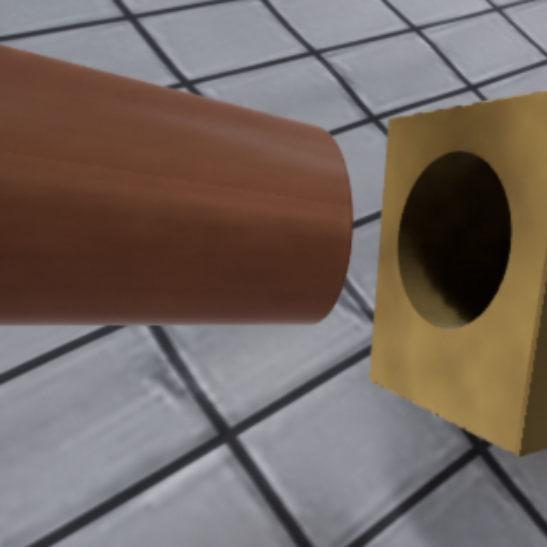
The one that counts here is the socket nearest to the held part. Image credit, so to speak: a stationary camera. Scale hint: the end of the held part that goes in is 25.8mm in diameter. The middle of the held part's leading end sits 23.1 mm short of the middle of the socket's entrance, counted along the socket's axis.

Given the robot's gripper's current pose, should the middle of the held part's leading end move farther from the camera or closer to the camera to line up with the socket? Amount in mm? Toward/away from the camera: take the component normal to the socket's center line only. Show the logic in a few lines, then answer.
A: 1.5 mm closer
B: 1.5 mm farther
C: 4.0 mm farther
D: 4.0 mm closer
Leading end at (310, 229), socket at (447, 242)
Gap along the axis ≈ 23.1 mm
Pushed straight in, it lands at (441, 244)
Its miss has a component of 5.9 px farther from the camera
Scale that way ≈ 3.91 px/mm
Offset = 5.9 / 3.91 = 1.5 mm
Answer: A

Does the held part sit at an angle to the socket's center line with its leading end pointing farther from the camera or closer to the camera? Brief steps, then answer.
If it were straight, the held part would be seen about 64° from end-on
It's seen about 67° from end-on
Its rear end leans 67 - 64 = 3° farther from the camera, so its leading end points closer to the camera
Answer: closer
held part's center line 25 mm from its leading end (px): (82, 202)
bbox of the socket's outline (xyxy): [397, 151, 511, 329]
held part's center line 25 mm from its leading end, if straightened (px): (83, 204)
